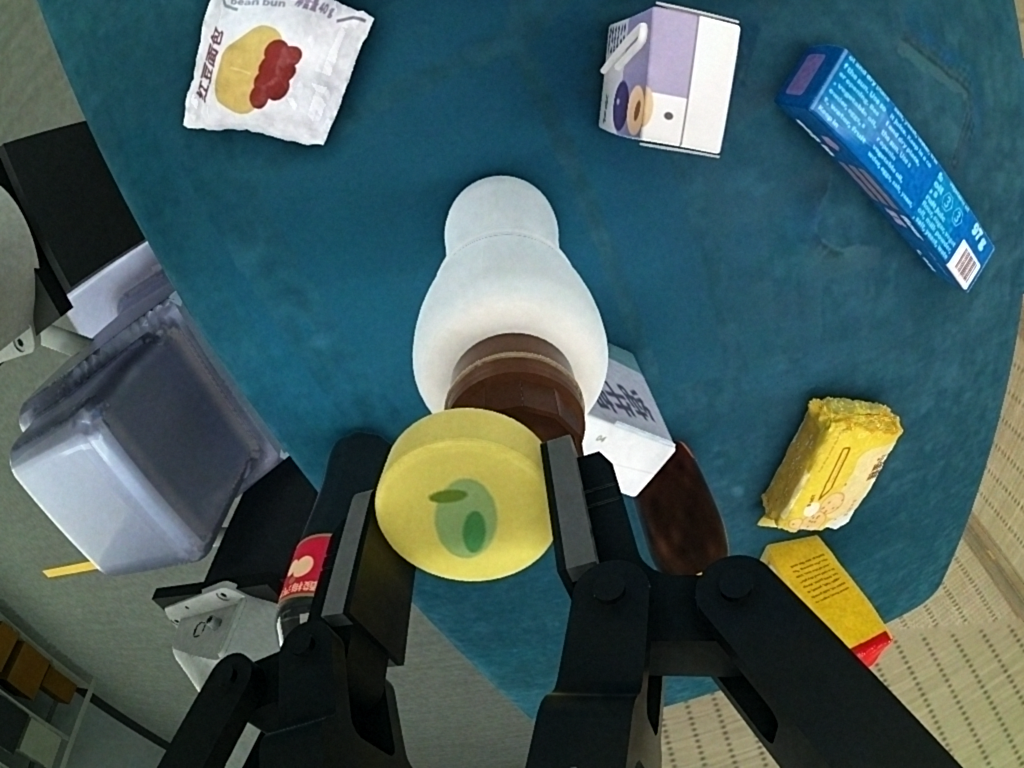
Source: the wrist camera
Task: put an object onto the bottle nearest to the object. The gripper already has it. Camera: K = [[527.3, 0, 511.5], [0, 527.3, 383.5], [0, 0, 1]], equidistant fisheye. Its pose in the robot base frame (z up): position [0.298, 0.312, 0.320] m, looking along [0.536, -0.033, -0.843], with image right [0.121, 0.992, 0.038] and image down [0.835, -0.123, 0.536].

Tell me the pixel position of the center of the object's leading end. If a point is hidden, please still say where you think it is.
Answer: (470, 480)
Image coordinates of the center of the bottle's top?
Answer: (517, 461)
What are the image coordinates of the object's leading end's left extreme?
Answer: (388, 478)
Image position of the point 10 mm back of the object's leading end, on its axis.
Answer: (467, 506)
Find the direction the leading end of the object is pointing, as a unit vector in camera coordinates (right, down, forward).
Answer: [0.01, -0.44, 0.90]
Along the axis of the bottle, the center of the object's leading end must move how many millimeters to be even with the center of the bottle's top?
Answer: 8.9 mm
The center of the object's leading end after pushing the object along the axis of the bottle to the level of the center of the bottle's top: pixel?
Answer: (471, 455)
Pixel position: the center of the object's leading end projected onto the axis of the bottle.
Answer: (519, 485)
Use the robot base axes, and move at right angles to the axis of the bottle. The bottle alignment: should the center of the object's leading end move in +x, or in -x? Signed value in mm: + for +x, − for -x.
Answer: 3.6
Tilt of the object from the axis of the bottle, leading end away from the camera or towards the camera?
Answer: Away
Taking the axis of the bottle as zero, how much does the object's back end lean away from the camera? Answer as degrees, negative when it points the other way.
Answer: -6
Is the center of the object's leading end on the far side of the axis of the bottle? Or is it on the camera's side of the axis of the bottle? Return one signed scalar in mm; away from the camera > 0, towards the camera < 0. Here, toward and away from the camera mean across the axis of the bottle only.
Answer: -2.2
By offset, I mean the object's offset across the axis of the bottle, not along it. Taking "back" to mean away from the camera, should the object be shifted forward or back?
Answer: back
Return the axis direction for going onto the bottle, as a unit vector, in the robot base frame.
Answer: [0.00, 0.00, -1.00]
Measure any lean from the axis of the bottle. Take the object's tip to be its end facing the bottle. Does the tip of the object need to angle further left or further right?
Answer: Further left
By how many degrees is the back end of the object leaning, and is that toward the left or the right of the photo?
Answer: 3°, toward the left.
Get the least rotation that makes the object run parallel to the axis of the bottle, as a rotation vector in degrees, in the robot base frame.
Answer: [-2, 7, 0]
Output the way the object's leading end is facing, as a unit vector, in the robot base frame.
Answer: [0.12, 0.03, -0.99]
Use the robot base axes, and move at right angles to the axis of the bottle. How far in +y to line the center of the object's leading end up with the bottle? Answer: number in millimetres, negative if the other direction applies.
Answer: 11.2
